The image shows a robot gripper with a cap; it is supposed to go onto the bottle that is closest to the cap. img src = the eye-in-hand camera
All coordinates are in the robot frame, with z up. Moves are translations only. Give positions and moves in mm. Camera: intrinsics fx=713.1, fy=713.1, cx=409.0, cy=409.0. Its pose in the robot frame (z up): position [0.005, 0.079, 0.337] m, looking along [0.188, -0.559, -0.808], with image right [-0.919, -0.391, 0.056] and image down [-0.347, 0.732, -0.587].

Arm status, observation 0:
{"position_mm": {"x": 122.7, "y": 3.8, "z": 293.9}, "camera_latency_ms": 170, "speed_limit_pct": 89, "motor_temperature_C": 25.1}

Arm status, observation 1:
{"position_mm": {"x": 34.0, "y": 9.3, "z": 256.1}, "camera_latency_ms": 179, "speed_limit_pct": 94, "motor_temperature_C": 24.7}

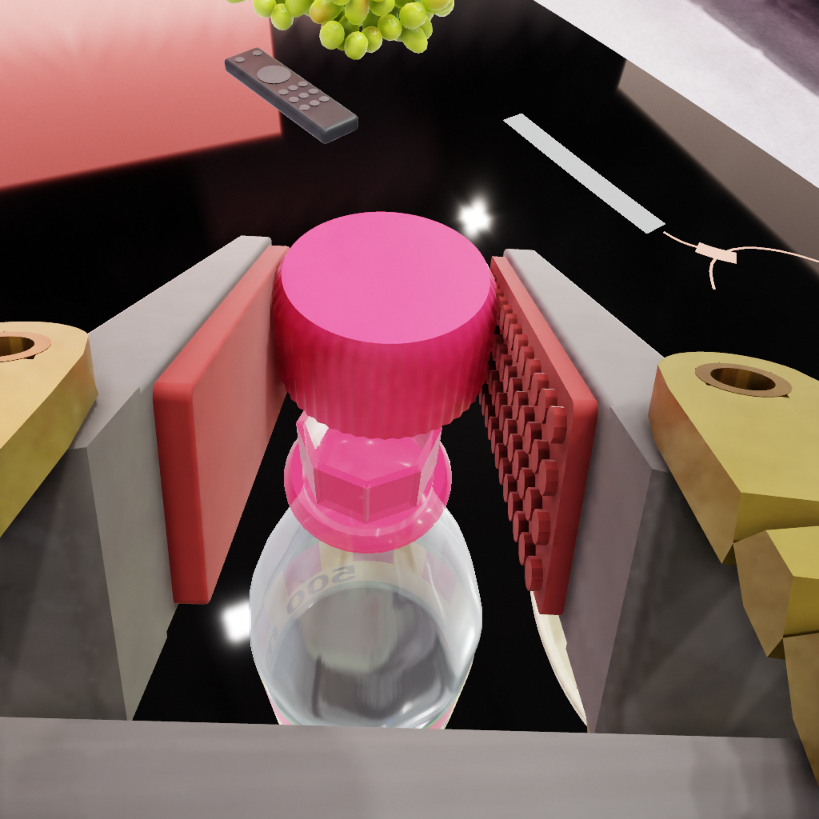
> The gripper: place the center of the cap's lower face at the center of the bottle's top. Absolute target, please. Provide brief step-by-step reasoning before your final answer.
Now at {"x": 34.0, "y": 9.3, "z": 256.1}
Move by {"x": 2.7, "y": -1.6, "z": -21.0}
x: 34.0 + 2.7 = 36.7
y: 9.3 - 1.6 = 7.7
z: 256.1 - 21.0 = 235.1
=> {"x": 36.7, "y": 7.7, "z": 235.1}

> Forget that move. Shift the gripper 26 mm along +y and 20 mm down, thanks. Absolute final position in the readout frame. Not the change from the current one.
{"x": 34.0, "y": 35.3, "z": 236.1}

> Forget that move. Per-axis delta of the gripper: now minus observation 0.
{"x": -88.7, "y": 5.5, "z": -37.8}

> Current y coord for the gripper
9.3
